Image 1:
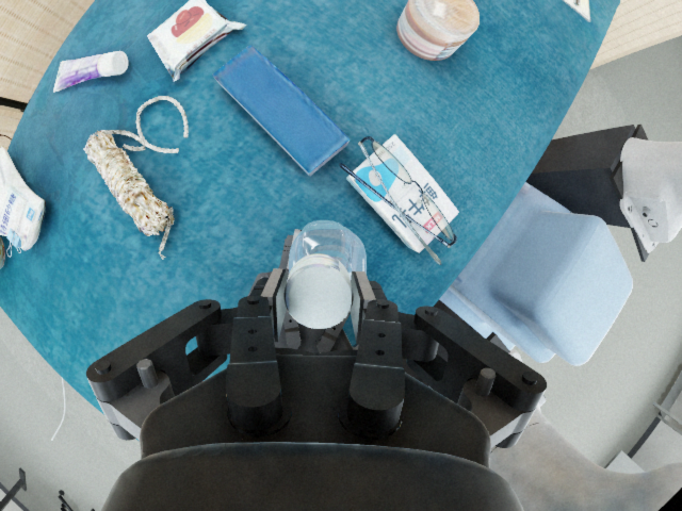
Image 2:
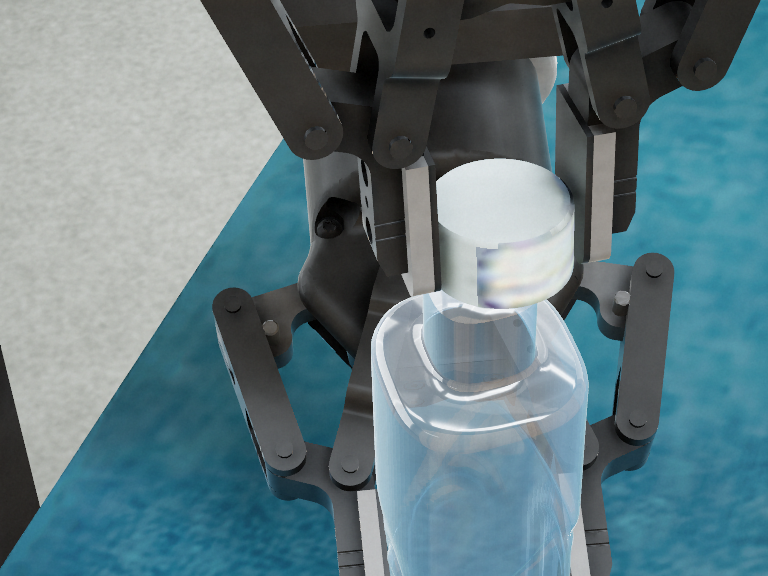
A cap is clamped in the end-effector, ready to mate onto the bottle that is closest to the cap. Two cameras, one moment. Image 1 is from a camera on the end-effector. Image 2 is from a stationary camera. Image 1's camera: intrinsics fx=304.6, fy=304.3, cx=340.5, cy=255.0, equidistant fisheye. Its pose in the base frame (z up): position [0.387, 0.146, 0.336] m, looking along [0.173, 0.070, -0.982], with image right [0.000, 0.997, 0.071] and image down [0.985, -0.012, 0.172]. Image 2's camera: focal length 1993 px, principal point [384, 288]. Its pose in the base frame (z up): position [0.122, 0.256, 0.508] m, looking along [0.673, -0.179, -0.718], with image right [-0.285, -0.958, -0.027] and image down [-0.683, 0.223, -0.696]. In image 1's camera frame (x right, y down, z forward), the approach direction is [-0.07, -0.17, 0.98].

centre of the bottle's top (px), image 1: [329, 280]
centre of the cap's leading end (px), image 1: [319, 284]
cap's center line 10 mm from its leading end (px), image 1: [318, 292]
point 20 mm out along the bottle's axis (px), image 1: [330, 290]
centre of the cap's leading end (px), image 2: [500, 262]
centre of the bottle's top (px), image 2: [479, 279]
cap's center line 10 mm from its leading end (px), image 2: [499, 228]
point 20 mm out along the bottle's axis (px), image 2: [480, 217]
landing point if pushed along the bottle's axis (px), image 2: [500, 269]
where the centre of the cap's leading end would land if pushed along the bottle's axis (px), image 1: [319, 283]
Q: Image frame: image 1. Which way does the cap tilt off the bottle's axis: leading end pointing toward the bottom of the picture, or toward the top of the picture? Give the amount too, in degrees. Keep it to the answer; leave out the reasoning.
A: 8° up
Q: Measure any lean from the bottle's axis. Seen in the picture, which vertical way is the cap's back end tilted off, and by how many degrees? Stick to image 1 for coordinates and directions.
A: Down, 8°
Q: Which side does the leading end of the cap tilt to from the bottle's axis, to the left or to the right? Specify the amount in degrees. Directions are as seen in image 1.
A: 0°
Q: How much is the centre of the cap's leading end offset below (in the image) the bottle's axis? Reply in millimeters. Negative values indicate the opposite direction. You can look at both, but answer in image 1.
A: 1.6
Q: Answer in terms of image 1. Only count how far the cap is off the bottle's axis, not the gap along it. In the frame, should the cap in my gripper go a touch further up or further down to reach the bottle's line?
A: up
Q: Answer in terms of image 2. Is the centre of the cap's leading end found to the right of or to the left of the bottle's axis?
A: right
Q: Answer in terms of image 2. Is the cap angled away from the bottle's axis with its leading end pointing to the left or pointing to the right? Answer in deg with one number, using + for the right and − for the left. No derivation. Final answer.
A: 2
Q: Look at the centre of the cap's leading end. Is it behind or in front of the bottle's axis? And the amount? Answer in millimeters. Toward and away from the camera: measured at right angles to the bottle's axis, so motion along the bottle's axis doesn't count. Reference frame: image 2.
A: 3.4 mm behind
